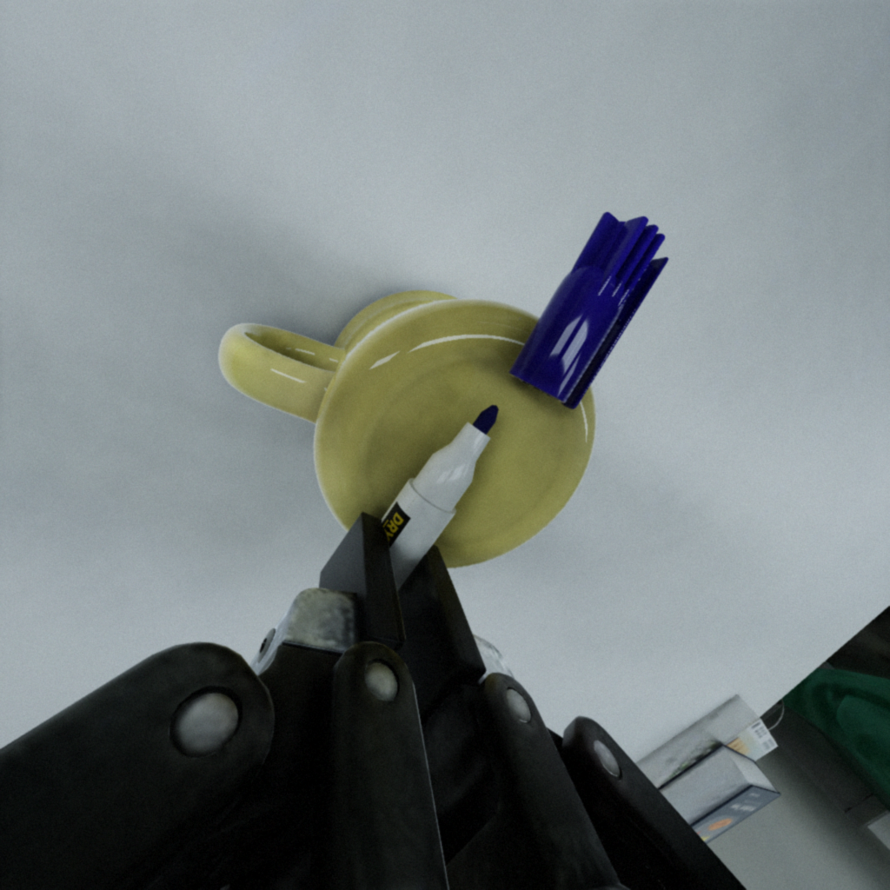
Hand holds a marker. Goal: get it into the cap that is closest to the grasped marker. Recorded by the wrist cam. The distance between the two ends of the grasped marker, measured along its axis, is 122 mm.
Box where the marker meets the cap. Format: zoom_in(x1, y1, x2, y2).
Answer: zoom_in(400, 300, 620, 520)
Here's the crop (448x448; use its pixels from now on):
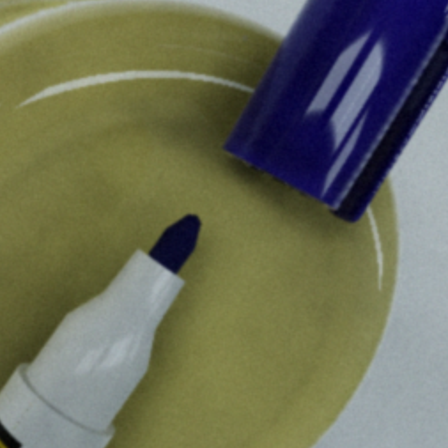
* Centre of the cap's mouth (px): (277, 179)
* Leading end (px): (197, 215)
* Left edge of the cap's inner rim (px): (229, 154)
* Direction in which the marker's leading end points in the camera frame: [0.57, -0.81, -0.12]
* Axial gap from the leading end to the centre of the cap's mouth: 8.2 mm
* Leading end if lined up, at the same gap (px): (242, 238)
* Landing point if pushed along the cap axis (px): (231, 155)
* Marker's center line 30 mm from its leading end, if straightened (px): (86, 408)
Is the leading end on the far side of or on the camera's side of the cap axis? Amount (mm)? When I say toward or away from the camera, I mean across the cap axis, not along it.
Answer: Hard to tell from this view: somewhere between 5.0 mm to the camera's side and 17.0 mm to the far side. I'd look again from closer, or from another side.
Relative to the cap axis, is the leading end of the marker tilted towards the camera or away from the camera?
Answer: Away
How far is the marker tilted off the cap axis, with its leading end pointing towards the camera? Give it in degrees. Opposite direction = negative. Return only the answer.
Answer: -9.7
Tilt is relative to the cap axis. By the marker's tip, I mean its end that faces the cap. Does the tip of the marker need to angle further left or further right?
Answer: Further left
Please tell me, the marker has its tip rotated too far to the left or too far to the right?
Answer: Too far to the right.
